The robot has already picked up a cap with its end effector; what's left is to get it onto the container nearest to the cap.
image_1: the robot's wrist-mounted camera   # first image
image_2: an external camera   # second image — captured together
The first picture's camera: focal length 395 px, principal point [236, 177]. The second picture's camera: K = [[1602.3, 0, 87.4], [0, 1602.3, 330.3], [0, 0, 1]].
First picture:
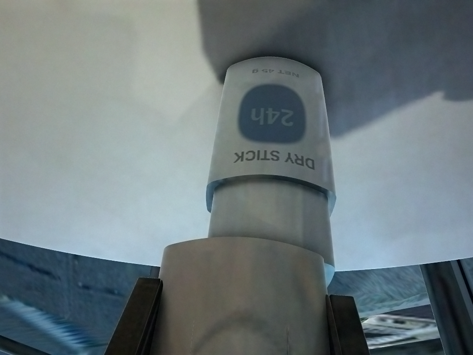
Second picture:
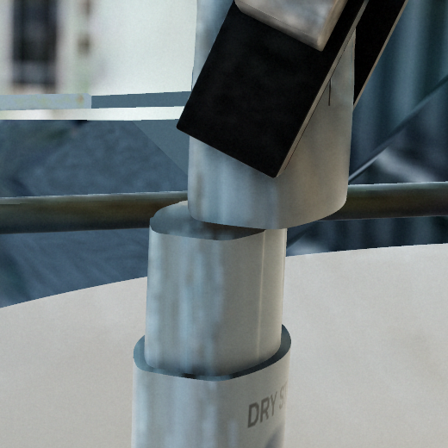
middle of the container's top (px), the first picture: [267, 273]
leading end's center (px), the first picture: [242, 265]
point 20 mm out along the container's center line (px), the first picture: [265, 339]
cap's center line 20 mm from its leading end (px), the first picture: [238, 335]
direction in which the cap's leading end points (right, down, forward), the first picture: [0.06, -0.74, 0.67]
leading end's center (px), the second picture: [268, 200]
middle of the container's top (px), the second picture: [220, 215]
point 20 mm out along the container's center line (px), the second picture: [225, 116]
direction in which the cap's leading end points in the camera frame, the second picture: [-0.02, 0.95, 0.32]
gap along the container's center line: 2.3 mm
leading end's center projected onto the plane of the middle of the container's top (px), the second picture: [267, 211]
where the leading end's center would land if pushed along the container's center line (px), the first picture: [243, 258]

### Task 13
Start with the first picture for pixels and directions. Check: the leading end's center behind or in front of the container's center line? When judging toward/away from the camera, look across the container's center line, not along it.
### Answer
in front

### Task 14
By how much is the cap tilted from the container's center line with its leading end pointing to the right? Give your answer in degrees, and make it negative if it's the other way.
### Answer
-1

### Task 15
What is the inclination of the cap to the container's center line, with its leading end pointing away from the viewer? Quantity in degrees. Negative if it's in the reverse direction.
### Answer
0

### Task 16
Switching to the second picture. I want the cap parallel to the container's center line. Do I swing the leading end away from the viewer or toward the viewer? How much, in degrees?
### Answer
toward, 1°
